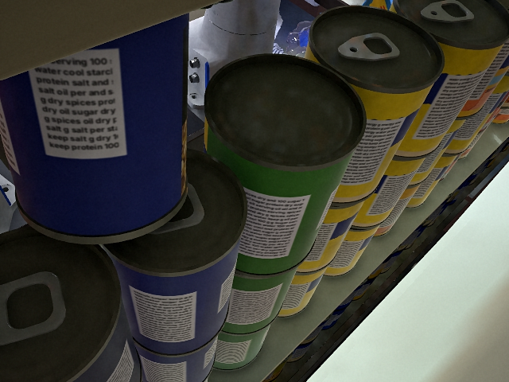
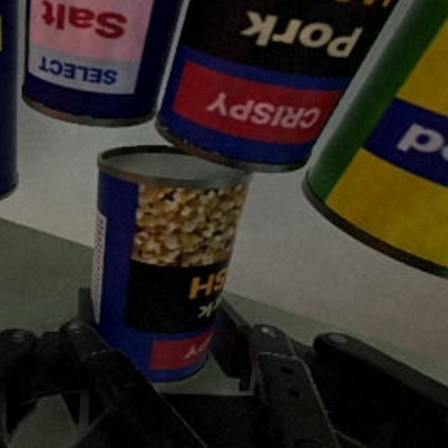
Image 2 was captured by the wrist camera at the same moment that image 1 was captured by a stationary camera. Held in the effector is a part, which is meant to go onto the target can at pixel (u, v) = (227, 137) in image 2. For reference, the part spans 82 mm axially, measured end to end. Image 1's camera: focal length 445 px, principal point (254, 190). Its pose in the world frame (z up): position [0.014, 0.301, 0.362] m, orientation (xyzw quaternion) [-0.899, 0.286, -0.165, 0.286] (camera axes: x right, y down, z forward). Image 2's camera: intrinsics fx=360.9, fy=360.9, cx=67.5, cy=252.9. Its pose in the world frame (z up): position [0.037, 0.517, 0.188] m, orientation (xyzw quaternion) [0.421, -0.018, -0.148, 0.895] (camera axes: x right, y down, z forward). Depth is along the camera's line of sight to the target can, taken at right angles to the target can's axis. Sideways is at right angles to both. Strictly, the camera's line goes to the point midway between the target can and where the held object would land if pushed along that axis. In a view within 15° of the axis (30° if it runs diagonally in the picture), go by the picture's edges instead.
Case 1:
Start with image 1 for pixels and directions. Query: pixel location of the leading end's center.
(106, 186)
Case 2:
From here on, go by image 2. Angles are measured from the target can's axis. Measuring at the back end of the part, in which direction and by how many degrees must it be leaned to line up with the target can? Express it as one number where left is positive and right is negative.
+9°
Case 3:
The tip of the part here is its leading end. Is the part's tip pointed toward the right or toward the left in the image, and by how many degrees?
Toward the left, 9°
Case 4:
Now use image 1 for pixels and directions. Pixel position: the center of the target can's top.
(171, 202)
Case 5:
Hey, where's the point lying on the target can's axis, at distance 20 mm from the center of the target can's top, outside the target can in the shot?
(171, 165)
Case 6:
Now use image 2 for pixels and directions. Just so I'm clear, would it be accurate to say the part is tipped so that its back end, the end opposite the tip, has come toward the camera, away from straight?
Yes
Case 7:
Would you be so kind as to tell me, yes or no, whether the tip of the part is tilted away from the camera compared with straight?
Yes
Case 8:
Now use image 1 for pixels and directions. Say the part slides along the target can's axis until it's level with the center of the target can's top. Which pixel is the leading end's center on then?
(108, 198)
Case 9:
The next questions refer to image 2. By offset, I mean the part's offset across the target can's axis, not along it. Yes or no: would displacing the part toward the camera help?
No
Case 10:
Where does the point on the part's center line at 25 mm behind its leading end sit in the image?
(163, 225)
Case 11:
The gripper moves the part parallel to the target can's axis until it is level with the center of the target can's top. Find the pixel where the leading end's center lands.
(178, 141)
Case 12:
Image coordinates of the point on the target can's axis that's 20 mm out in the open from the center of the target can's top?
(208, 186)
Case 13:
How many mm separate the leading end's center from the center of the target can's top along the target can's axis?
6.5 mm
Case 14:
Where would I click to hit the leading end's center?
(173, 159)
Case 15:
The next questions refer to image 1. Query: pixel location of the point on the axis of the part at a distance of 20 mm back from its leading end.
(100, 134)
